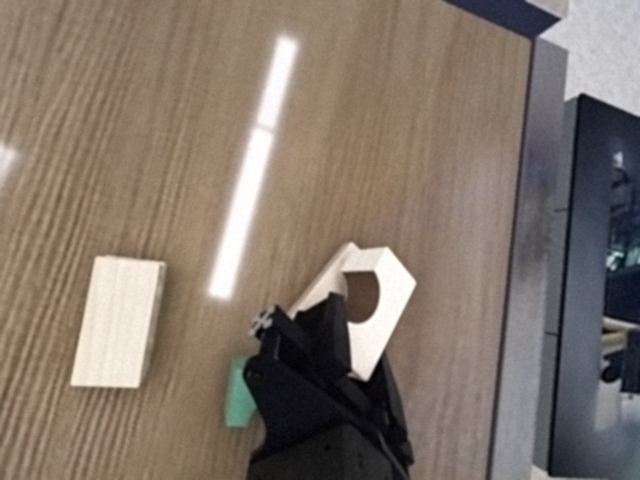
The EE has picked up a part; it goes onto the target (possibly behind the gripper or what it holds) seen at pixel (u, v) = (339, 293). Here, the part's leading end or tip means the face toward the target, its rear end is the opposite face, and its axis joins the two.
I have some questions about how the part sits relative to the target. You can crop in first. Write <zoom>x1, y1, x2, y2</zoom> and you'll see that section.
<zoom>210, 130, 460, 380</zoom>
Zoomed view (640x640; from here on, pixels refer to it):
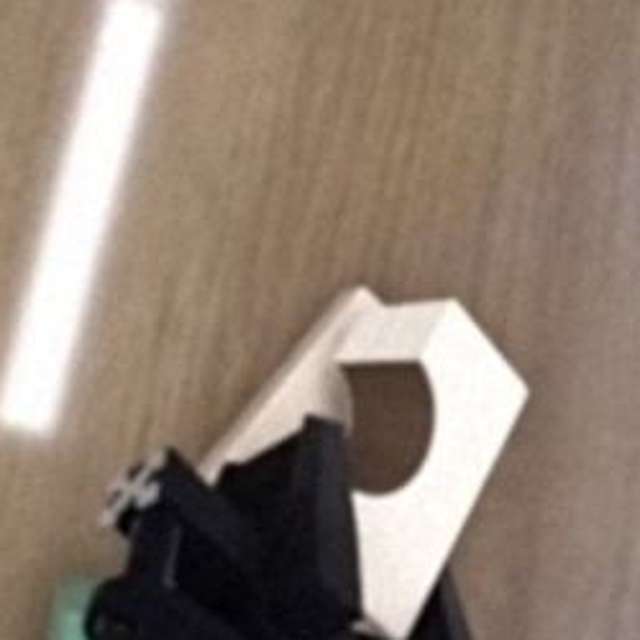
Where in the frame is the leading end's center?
[335, 456]
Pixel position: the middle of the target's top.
[331, 417]
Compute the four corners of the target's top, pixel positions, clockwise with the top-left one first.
[363, 284], [446, 361], [297, 558], [205, 479]
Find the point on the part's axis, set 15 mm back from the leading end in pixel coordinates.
[382, 460]
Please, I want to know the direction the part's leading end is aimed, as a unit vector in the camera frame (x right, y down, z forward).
[-0.59, 0.09, 0.80]
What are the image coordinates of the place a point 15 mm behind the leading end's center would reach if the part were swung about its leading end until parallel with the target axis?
[361, 463]
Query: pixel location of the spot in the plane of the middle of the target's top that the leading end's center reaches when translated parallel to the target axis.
[316, 450]
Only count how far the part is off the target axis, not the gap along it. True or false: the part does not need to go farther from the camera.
False
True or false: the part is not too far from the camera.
True
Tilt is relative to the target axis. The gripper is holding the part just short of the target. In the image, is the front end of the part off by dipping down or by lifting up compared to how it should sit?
down
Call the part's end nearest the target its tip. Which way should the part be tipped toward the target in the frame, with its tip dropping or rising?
rising
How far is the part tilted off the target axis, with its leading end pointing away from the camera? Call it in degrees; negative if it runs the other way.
-18
